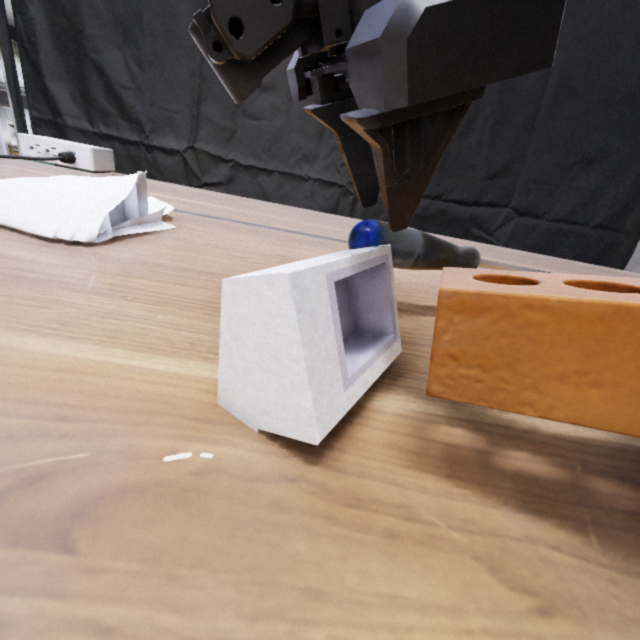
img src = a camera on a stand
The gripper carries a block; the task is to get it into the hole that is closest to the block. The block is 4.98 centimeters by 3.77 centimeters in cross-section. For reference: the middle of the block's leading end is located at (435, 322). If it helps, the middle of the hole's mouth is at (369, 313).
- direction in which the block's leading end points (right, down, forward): [-0.93, -0.12, 0.35]
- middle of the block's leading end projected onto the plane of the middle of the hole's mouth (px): (366, 322)
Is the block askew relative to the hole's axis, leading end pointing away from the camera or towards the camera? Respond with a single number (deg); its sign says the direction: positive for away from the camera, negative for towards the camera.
-13
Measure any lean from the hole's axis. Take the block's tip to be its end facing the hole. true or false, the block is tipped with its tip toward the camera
true
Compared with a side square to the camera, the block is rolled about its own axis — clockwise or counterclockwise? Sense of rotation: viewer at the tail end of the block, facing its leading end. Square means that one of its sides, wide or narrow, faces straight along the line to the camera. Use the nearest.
counterclockwise
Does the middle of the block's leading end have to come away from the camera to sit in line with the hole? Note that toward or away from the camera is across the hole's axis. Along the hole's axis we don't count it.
yes
